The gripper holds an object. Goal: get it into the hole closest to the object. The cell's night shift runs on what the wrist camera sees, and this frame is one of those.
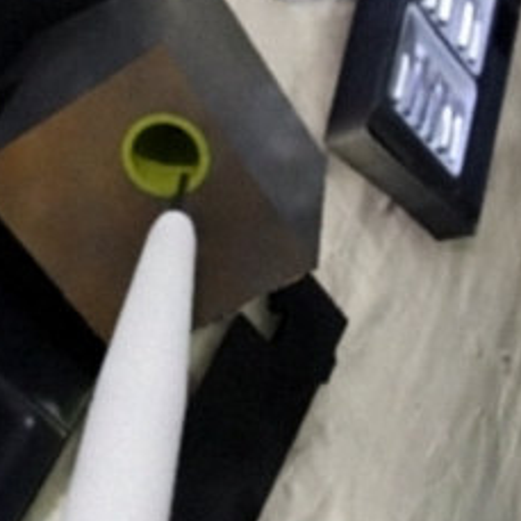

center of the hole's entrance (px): [165, 156]
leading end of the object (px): [185, 172]
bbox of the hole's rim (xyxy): [130, 122, 200, 188]
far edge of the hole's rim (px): [155, 187]
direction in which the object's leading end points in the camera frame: [0.07, -0.62, 0.78]
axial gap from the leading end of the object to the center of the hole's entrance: 2.6 mm
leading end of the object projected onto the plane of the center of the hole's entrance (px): [187, 165]

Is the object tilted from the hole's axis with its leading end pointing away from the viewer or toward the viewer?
away
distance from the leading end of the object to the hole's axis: 3.8 mm
